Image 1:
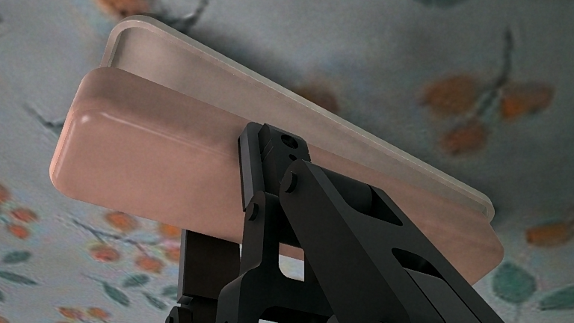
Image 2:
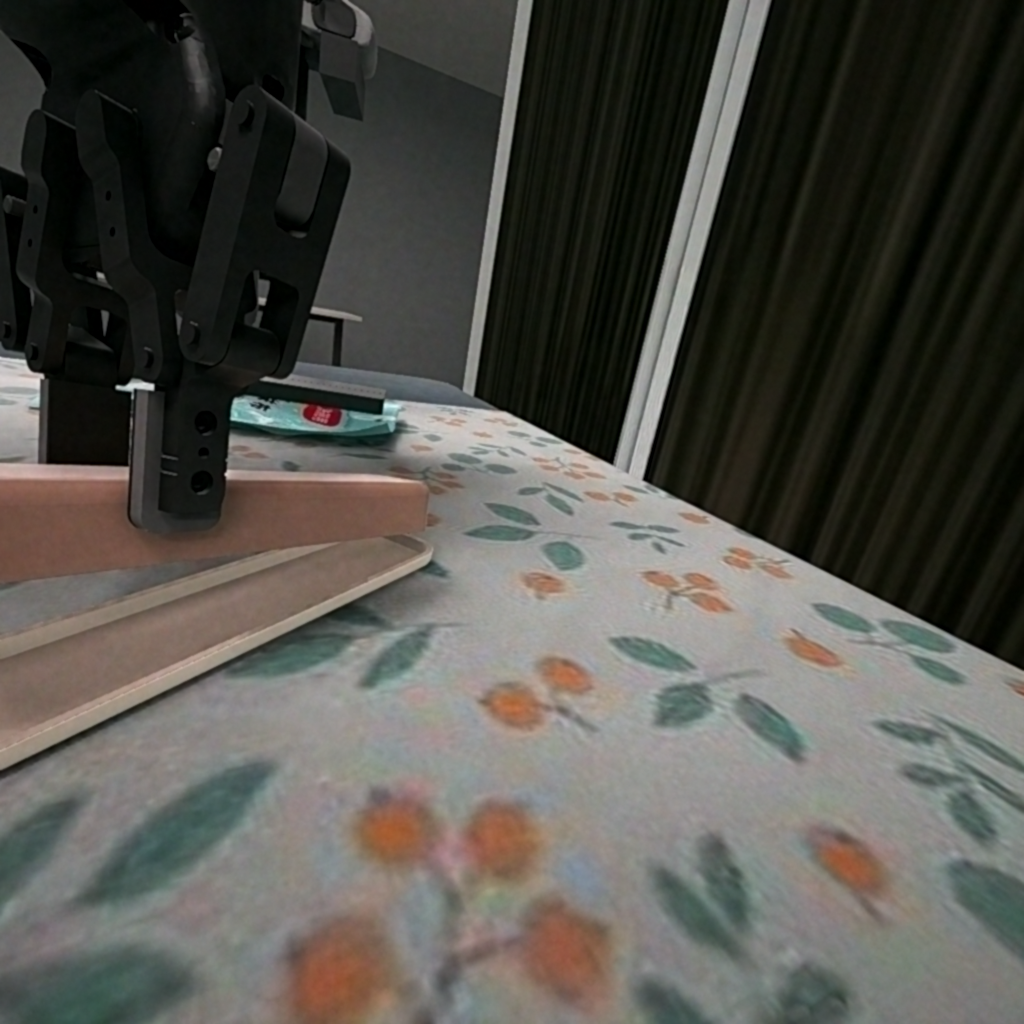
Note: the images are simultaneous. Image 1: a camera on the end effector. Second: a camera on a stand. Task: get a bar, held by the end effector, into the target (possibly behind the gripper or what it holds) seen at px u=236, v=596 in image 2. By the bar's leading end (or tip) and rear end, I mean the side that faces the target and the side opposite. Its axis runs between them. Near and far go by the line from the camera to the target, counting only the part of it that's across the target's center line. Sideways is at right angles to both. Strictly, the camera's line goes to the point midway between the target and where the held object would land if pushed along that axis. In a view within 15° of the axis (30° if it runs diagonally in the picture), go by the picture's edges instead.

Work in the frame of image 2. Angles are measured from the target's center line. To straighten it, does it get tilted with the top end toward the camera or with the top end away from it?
Top toward

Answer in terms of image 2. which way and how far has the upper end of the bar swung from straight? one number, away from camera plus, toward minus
+12.8°

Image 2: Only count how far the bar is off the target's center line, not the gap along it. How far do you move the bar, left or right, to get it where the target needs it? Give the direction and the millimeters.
2.4 mm right

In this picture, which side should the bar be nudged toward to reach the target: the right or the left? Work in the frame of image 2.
It should be nudged toward the right.

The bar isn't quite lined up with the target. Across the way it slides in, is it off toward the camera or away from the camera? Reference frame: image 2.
away

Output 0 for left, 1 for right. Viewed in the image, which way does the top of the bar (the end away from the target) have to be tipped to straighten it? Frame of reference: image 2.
0

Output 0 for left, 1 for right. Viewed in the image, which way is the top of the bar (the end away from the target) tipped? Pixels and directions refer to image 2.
1
